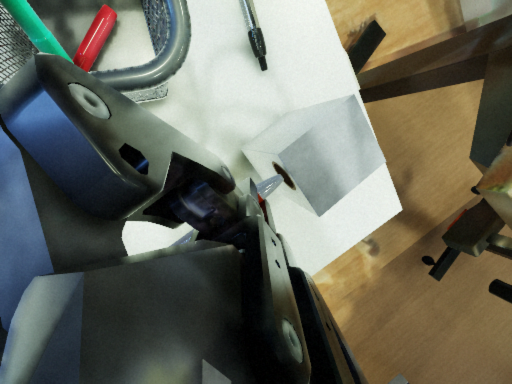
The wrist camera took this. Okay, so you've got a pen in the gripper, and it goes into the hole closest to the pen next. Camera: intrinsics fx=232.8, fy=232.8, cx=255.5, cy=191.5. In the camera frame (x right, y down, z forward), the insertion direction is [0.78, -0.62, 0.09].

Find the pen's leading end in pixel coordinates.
(282, 176)
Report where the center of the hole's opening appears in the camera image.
(283, 176)
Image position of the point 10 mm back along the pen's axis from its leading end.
(267, 186)
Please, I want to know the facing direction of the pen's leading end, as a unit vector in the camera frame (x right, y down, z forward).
[0.81, -0.57, -0.11]
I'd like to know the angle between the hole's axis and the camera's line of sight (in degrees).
77.4 degrees
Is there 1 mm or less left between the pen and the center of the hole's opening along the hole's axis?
yes
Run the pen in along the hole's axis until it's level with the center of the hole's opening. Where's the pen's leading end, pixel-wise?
(283, 175)
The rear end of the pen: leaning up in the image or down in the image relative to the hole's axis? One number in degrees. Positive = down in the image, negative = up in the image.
-3.8
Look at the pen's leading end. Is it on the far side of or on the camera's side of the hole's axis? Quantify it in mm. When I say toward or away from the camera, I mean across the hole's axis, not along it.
Hard to tell from this view: probably between 4.0 mm to the camera's side and 7.0 mm to the far side. I'd look again from closer, or from another side.
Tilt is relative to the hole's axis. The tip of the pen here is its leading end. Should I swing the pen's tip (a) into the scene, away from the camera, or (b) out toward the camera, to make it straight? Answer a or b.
a
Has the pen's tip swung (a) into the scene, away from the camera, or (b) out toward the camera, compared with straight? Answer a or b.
b
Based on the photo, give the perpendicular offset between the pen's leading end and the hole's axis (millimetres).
0.3 mm
